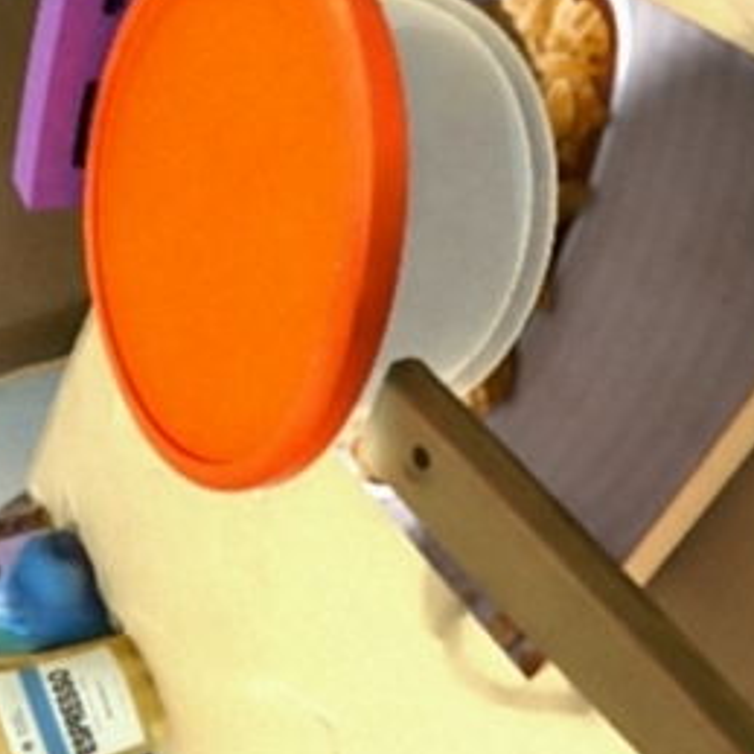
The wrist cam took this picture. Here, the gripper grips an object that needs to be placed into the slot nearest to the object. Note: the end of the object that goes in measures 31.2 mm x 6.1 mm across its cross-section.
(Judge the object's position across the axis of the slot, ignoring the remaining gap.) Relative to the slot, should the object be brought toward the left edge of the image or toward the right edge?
It should be brought toward the left edge.
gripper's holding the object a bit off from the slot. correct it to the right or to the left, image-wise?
to the left
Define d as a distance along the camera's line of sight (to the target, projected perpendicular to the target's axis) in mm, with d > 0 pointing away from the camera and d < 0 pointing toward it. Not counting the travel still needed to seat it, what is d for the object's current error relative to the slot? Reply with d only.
5.3
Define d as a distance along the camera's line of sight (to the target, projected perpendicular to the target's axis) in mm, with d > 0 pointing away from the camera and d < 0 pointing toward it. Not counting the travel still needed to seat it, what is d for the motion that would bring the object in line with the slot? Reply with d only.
-5.3
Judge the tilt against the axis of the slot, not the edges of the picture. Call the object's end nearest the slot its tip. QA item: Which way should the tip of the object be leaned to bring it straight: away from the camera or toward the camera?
The tip should be leaned 2° away from the camera.
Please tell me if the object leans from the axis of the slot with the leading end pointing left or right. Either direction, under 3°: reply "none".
none
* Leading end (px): (381, 403)
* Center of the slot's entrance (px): (89, 124)
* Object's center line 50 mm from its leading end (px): (529, 566)
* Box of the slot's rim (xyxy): [70, 80, 110, 168]
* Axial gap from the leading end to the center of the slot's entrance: 0.1647 m
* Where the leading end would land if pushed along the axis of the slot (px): (131, 106)
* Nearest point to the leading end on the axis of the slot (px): (318, 438)
